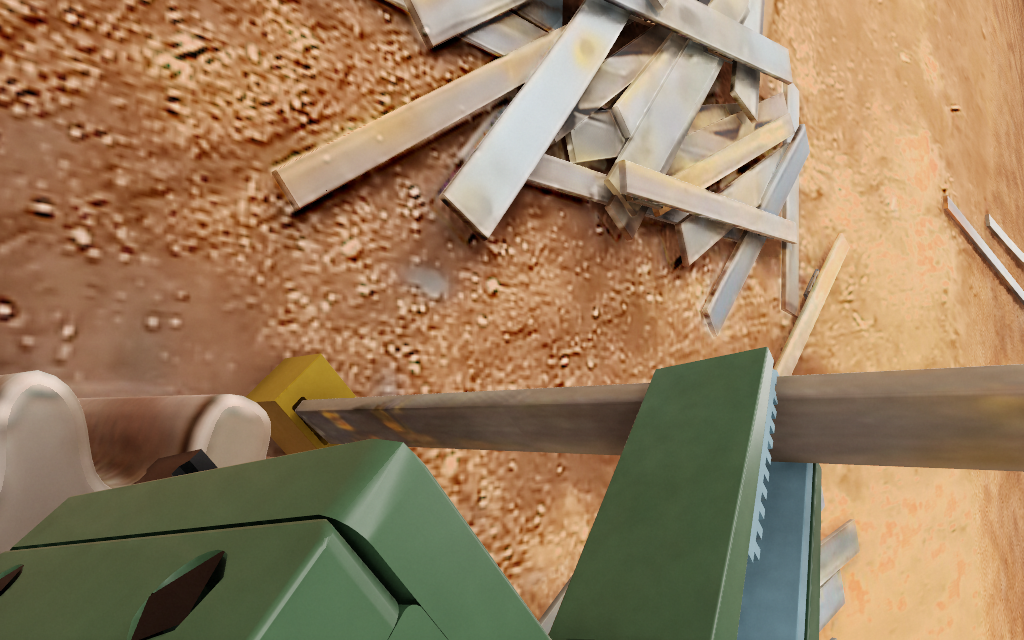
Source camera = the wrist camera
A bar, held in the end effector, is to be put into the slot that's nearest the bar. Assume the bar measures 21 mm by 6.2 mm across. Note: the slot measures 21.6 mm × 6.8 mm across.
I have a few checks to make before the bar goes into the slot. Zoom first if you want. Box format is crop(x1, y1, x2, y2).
crop(260, 300, 490, 530)
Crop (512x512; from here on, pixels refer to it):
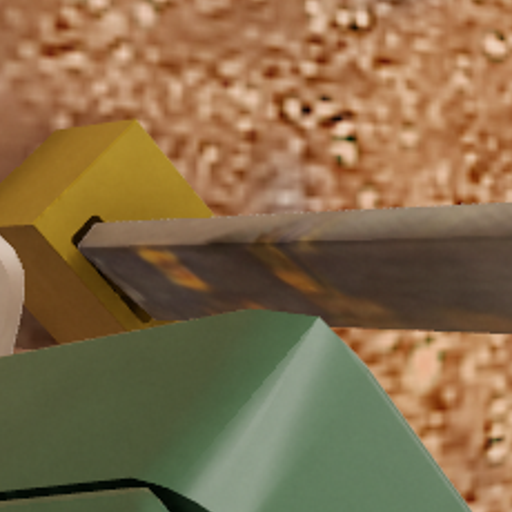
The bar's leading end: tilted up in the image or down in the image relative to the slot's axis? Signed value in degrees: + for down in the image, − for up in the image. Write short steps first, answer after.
Leading end at x=128, y=271
50 mm back along its center line: x=292, y=271
If it were straight, that would be at x=298, y=270
The difference has a component of 0.8 px down in the image
At about 6.57 px/mm, that's 0.8 / 6.57 = 0.1 mm
Its rear end leans asin(0.1 / 50) = 0° that way
=> 0
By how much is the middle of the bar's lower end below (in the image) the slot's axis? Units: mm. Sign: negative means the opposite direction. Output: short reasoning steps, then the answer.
Leading end at x=128, y=271, slot at x=120, y=269
Gap along the axis ≈ 1.8 mm
Pushed straight in, it lands at x=123, y=271
Its miss has a component of 2.2 px down in the image
Scale that way ≈ 5.71 px/mm
Offset = 2.2 / 5.71 = 0.4 mm
=> 0.4
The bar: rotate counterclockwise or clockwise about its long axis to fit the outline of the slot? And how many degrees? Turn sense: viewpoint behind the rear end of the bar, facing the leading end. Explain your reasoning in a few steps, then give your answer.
Across its leading end, its midline runs from x=117, y=285 to x=138, y=258
Matched to the slot, that would run from x=116, y=284 to x=140, y=259
So it's rolled about 6° counterclockwise
=> 6° clockwise
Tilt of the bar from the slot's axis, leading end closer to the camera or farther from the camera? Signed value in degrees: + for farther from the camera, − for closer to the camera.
1
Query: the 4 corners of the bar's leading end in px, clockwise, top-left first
x=98, y=219, x=178, y=295, x=158, y=322, x=76, y=247
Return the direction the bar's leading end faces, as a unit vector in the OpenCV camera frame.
[-0.70, 0.11, 0.70]
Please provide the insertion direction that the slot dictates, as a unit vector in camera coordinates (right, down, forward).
[-0.72, 0.11, 0.69]
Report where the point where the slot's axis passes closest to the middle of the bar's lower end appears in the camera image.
x=125, y=269
